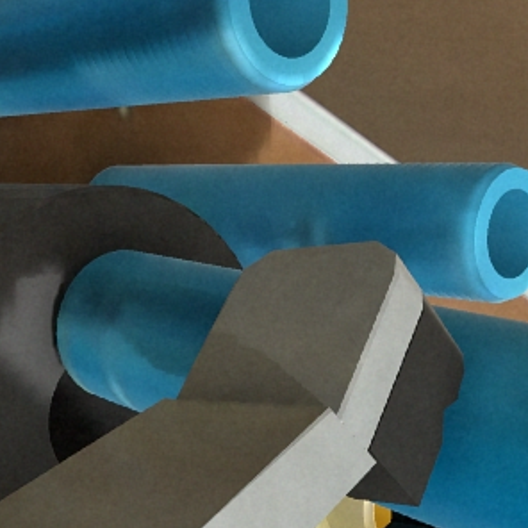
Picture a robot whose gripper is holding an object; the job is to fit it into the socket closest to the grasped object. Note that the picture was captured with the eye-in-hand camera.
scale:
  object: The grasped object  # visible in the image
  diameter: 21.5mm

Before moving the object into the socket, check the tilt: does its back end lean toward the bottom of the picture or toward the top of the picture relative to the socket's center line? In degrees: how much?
3° down
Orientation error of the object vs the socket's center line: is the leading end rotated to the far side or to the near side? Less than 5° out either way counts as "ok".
ok
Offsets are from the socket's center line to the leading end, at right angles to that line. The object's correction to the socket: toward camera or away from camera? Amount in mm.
Away from camera, 4.9 mm.
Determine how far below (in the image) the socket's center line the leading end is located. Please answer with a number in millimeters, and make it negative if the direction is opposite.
-13.0
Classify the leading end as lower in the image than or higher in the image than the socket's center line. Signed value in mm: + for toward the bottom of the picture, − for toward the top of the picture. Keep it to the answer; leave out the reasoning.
-13.0
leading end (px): (118, 324)
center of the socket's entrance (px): (111, 413)
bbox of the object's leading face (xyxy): [55, 249, 177, 396]
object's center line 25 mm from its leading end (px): (231, 355)
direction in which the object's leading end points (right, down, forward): [-0.59, -0.17, 0.79]
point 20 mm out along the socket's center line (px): (200, 439)
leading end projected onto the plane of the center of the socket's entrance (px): (107, 322)
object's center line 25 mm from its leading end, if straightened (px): (237, 346)
